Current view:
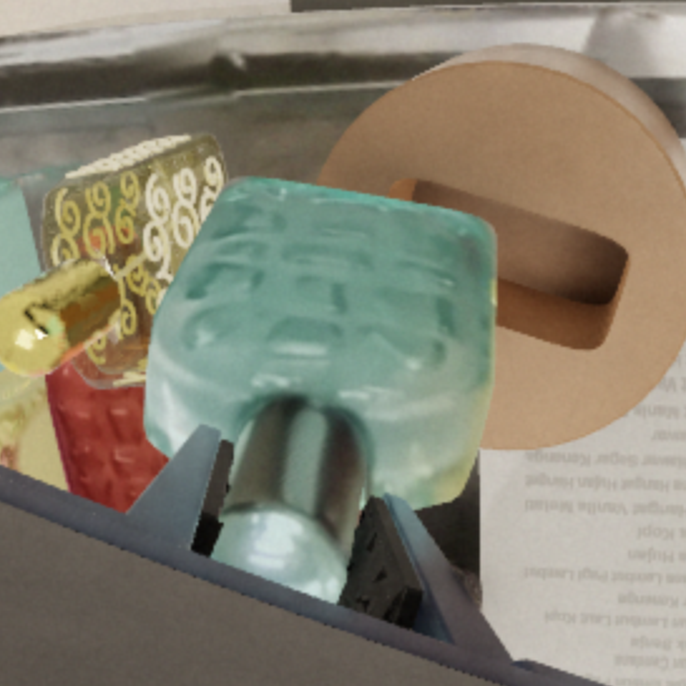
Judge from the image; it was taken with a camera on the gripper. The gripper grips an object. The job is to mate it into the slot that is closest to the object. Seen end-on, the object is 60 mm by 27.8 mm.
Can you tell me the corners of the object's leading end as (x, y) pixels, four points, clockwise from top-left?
[224, 167], [500, 216], [476, 327], [213, 280]

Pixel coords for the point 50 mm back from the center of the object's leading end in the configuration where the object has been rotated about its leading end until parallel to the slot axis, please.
[278, 318]

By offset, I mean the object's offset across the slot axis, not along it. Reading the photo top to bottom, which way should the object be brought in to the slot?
Toward the bottom

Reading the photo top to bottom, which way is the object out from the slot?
Toward the top

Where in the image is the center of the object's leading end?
[353, 248]

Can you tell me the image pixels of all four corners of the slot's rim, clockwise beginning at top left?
[393, 169], [637, 245], [599, 359], [364, 282]

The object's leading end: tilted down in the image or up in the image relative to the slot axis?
Up

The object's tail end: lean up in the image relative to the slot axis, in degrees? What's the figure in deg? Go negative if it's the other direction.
-10

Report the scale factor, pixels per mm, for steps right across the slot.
4.0

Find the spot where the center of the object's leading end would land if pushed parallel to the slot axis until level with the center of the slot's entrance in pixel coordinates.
[399, 205]

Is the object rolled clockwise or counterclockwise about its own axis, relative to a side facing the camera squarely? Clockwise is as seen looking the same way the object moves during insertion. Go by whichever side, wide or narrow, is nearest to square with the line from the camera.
Counterclockwise

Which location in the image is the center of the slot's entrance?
[498, 264]

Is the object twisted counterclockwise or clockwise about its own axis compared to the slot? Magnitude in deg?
Counterclockwise, 4 degrees

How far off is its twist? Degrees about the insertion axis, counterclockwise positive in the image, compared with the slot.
+4

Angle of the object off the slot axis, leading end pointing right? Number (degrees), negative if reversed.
-9

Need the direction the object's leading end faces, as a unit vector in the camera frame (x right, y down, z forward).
[0.17, -0.49, 0.86]

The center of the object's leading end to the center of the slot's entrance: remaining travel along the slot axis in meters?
0.0439 m

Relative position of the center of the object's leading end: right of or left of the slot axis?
Left

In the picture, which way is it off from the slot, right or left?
left

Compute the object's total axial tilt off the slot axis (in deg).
14 degrees
